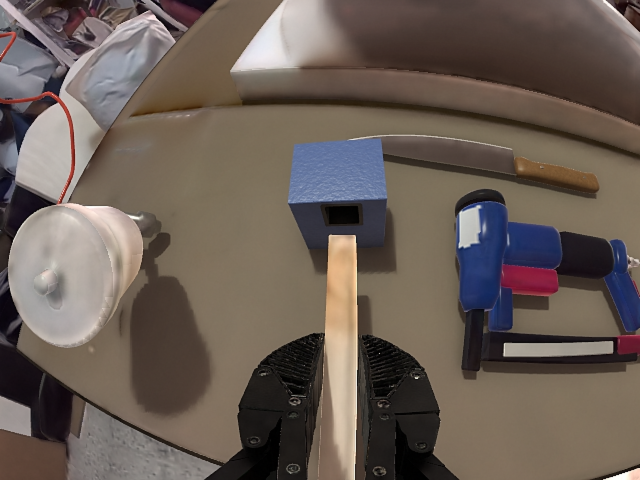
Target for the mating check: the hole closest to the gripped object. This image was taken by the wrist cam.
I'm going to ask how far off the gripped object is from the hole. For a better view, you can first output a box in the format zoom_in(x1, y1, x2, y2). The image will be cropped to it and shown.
zoom_in(220, 170, 450, 400)
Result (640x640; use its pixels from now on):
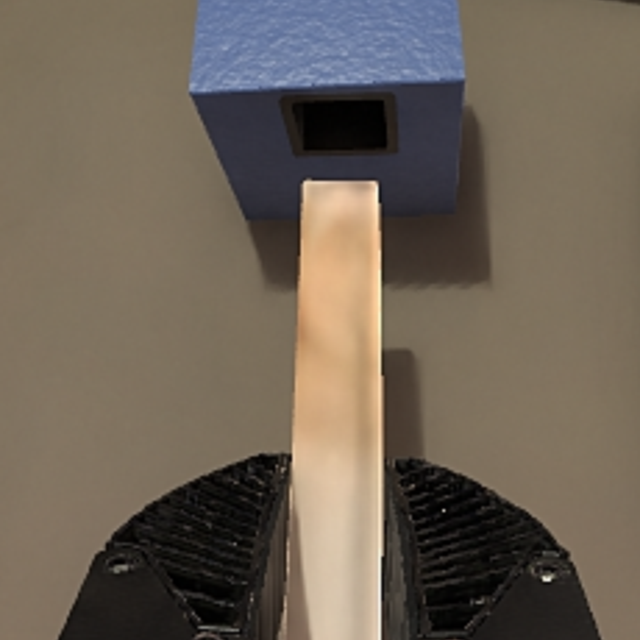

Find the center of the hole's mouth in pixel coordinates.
(341, 126)

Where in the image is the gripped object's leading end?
(341, 201)

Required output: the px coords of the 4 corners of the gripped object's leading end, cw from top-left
(302, 178), (378, 177), (377, 223), (307, 223)

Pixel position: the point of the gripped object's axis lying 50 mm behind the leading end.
(337, 397)

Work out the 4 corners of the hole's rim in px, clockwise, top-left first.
(290, 102), (384, 97), (388, 148), (303, 152)

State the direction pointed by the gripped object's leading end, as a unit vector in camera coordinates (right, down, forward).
[0.05, -0.83, 0.56]

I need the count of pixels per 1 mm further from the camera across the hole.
2.0

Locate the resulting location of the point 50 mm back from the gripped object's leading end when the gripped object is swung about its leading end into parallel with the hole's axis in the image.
(339, 406)

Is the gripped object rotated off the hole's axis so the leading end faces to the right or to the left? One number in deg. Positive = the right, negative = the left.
1

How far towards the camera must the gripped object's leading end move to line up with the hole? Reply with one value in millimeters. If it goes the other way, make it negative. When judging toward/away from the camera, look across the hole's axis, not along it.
-6

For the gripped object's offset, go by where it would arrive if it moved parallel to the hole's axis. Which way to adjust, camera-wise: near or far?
Far.

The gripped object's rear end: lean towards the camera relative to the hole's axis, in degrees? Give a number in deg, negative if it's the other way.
8
